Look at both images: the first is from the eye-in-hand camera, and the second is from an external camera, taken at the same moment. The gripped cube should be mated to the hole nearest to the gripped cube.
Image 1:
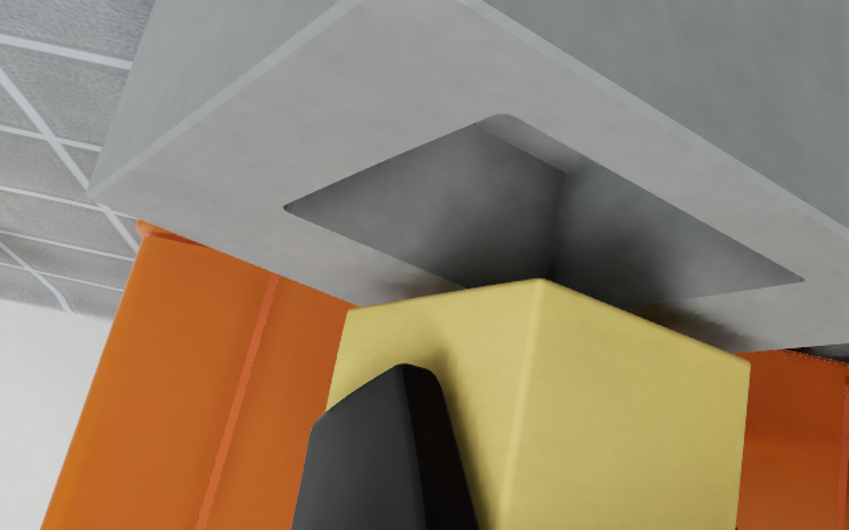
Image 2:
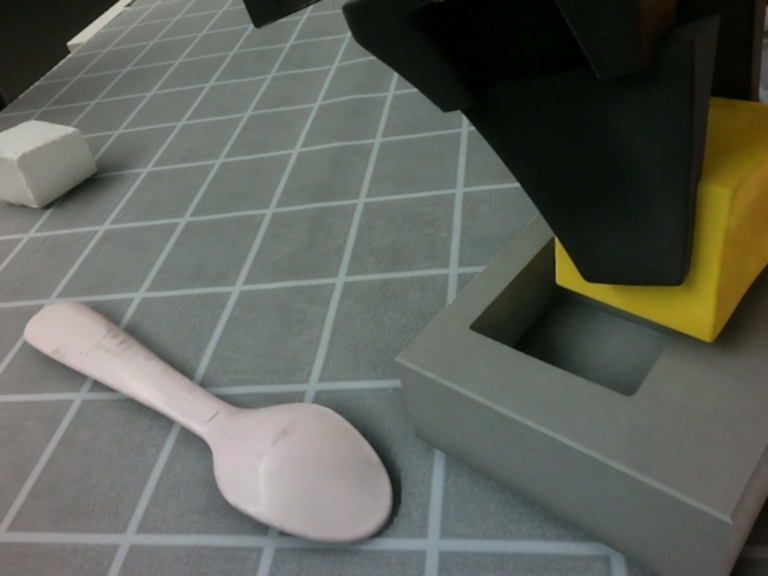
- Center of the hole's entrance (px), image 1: (525, 242)
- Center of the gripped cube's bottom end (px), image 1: (541, 332)
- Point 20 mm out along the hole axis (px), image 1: (487, 428)
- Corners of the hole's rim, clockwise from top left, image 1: (278, 207), (500, 108), (808, 281), (540, 321)
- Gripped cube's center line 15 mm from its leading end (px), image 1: (523, 457)
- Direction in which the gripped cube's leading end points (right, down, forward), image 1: [0.17, -0.95, 0.27]
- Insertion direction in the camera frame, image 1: [0.22, -0.92, 0.31]
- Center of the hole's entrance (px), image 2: (586, 306)
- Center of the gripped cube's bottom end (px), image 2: (664, 271)
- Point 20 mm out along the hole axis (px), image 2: (585, 236)
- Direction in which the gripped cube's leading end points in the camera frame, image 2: [0.16, 0.78, 0.60]
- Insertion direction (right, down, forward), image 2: [0.20, 0.75, 0.63]
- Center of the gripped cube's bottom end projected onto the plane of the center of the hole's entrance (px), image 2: (663, 286)
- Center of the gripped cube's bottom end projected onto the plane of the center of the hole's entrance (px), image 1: (547, 299)

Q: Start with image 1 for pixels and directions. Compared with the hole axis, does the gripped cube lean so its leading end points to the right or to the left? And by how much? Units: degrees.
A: 3° left

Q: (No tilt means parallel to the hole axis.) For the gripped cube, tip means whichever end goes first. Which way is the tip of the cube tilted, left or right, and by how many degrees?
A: Left, 3 degrees

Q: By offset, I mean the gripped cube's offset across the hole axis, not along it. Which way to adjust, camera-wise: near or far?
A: Near.

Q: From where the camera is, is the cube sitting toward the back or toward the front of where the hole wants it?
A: back

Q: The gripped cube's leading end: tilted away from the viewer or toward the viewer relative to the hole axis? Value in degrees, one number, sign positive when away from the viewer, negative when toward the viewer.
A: -3

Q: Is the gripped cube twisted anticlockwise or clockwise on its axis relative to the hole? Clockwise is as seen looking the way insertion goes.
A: Clockwise

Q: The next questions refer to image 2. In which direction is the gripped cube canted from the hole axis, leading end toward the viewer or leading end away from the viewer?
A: Toward
